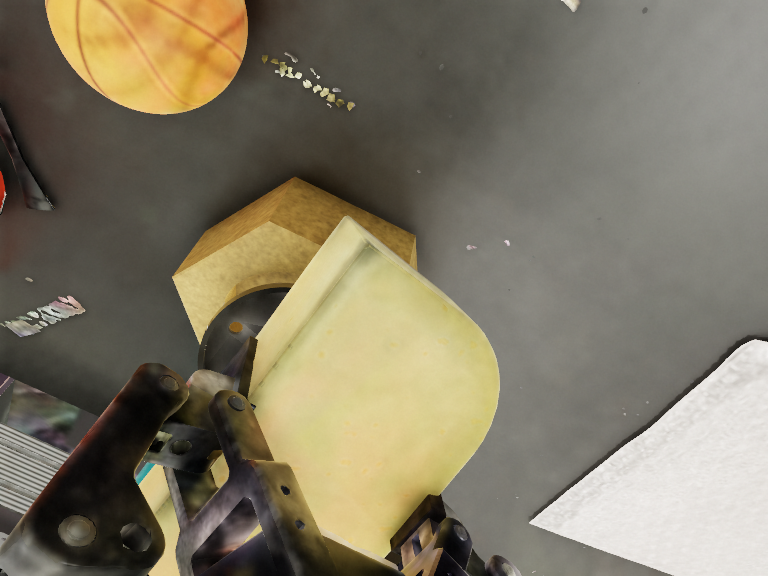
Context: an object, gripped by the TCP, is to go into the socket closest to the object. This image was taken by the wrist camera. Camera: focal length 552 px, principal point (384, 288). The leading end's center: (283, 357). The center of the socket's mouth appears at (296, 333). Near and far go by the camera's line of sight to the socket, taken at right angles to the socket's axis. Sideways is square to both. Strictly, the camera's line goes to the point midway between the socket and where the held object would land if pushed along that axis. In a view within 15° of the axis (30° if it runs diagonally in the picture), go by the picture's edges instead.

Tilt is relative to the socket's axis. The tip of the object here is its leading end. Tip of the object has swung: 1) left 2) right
1
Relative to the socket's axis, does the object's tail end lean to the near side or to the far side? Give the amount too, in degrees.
near side, 27°
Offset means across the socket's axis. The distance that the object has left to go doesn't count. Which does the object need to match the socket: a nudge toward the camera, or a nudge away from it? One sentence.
It needs a nudge away from the camera.
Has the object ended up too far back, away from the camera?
No
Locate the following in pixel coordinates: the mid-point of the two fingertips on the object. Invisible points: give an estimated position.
(327, 403)
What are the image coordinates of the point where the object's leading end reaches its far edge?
(262, 425)
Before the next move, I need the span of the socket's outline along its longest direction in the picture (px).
155 px
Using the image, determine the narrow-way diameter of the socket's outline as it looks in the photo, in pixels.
105 px
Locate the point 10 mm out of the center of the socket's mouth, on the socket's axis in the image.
(290, 348)
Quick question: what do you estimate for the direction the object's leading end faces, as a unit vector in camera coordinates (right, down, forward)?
[-0.17, -0.31, 0.93]
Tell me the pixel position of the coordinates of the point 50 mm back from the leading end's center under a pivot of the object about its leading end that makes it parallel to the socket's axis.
(242, 457)
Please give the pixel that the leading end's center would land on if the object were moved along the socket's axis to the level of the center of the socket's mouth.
(295, 328)
